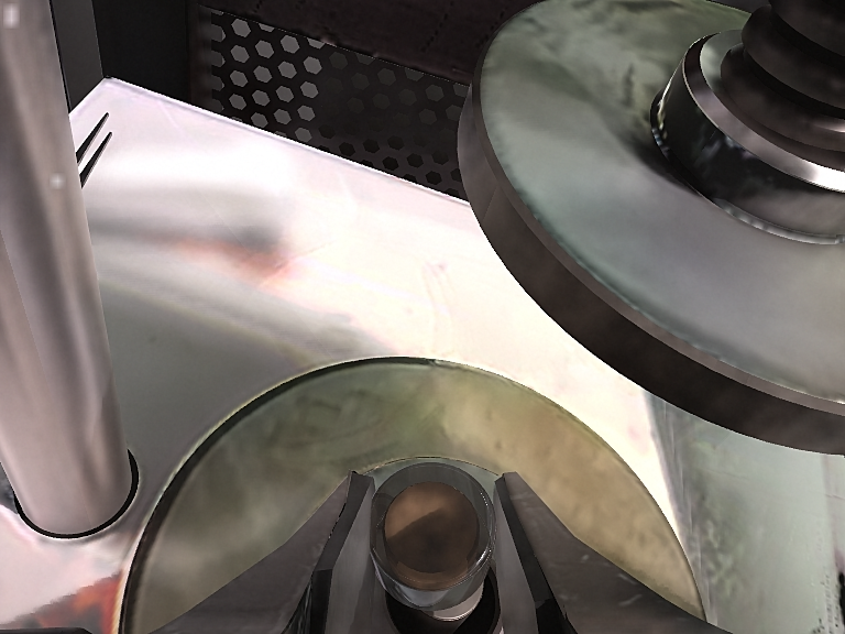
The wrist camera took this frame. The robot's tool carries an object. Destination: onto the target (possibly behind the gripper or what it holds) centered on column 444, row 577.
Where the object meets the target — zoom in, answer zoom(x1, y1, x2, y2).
zoom(300, 404, 530, 634)
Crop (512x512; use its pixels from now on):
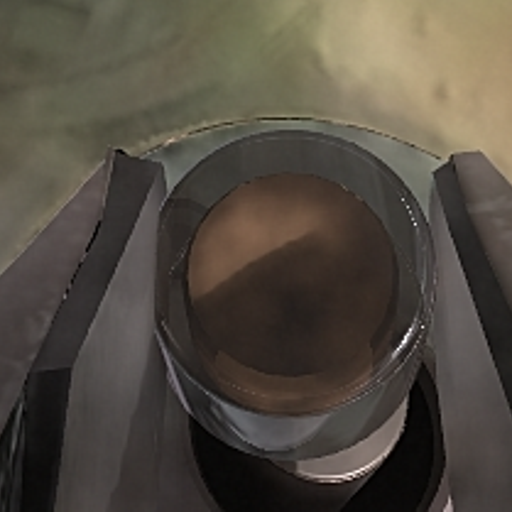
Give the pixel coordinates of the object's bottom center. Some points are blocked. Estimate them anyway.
[291, 321]
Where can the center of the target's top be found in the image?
[321, 386]
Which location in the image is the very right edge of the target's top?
[411, 393]
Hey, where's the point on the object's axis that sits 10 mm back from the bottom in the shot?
[290, 287]
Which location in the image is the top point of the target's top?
[320, 296]
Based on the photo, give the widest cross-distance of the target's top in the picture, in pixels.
191 px
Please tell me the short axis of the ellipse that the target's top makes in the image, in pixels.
172 px
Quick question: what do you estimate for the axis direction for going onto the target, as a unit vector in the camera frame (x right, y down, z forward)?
[-0.22, 0.60, 0.77]
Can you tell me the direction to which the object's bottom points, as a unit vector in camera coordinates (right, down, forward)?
[0.02, 0.55, 0.84]
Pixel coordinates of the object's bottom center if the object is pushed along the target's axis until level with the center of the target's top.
[254, 381]
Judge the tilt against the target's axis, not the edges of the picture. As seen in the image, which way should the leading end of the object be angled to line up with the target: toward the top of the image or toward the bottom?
bottom
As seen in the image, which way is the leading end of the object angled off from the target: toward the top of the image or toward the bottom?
top
